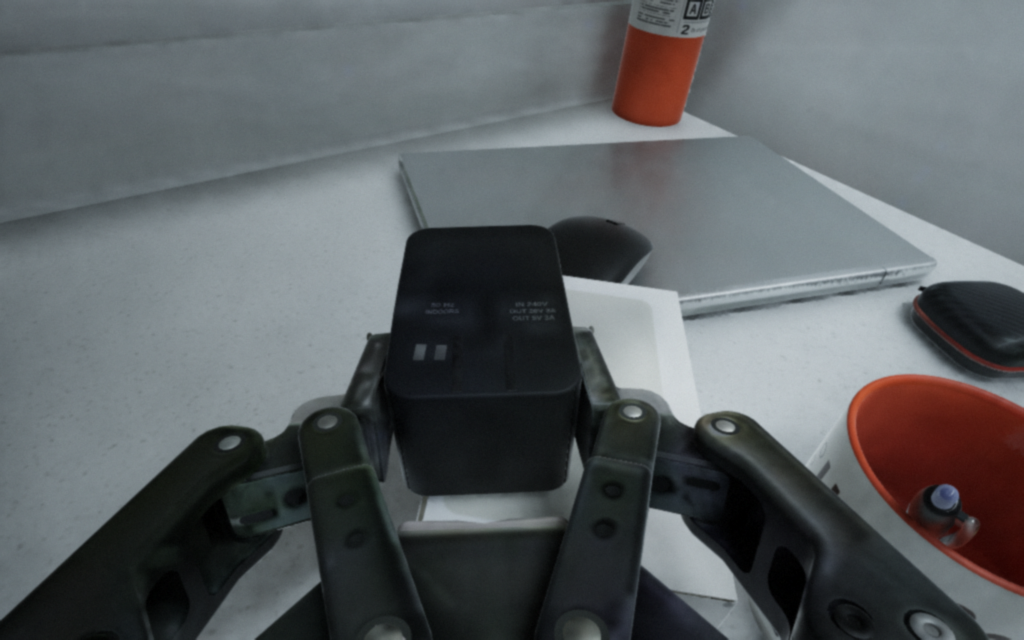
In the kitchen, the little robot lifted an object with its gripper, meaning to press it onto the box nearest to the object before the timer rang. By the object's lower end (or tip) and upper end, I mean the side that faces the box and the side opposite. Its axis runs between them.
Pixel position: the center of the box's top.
[575, 388]
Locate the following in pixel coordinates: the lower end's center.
[485, 393]
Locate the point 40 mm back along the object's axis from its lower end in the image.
[481, 295]
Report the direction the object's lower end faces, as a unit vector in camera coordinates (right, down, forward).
[0.00, 0.76, 0.65]
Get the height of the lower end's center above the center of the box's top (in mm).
3 mm
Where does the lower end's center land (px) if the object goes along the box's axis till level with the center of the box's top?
[485, 399]
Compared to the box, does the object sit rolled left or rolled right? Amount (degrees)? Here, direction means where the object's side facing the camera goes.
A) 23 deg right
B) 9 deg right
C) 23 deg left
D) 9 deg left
B
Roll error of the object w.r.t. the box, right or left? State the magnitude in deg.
Right, 9 deg
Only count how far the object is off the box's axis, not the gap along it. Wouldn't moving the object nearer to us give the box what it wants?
No
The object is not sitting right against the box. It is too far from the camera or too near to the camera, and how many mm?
Too near to the camera, by 11 mm.
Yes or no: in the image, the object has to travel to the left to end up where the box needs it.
No
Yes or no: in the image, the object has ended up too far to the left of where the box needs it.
Yes
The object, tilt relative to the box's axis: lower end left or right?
Right
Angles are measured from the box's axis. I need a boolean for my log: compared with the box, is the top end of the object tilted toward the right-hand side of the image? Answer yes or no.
no
